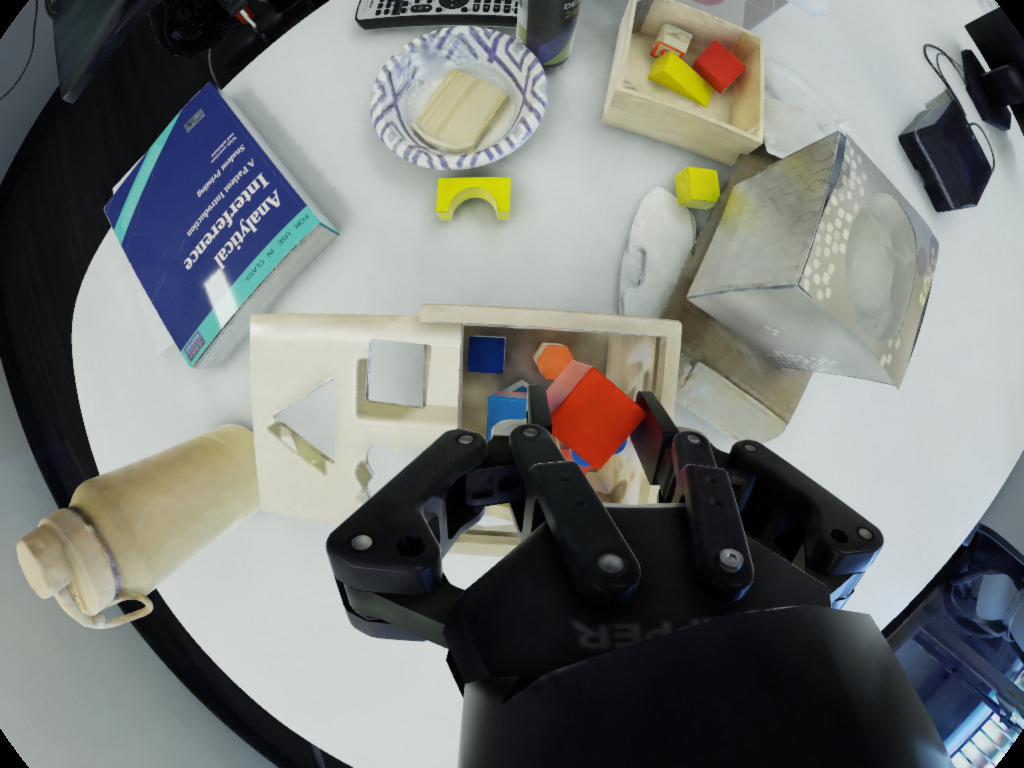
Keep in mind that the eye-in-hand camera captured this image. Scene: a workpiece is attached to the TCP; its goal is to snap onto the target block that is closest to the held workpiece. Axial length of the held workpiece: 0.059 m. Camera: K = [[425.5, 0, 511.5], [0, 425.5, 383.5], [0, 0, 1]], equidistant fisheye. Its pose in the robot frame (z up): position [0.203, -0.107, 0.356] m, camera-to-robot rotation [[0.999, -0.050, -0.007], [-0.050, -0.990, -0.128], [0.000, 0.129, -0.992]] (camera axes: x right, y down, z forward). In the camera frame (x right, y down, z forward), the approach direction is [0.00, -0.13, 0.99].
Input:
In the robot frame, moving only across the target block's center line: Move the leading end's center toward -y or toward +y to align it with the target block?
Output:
+y
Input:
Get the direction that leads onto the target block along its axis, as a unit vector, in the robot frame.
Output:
[0.00, 0.00, -1.00]
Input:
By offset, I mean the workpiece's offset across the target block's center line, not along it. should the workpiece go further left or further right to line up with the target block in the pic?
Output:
further left
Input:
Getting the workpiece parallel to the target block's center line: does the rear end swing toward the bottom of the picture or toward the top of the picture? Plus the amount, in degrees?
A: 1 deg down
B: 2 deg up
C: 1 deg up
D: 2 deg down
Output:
D
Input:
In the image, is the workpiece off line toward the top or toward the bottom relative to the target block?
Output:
Toward the bottom
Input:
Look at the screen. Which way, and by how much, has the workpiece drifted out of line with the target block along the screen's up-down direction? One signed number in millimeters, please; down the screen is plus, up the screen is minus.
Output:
+11.5 mm
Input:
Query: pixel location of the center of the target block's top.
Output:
[556, 362]
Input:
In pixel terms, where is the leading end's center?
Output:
[575, 398]
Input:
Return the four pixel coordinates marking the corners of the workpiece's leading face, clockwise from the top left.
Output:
[572, 358], [615, 394], [578, 438], [535, 403]
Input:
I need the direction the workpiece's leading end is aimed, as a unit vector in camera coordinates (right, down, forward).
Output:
[0.00, -0.10, 0.99]
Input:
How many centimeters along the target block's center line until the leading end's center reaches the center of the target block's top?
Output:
Hard to tell when looking along the axis: about 6.10 to 9.20 cm. A look from the side would help.
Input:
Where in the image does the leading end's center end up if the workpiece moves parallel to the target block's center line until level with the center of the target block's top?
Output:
[558, 379]
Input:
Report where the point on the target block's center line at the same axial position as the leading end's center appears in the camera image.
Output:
[573, 376]
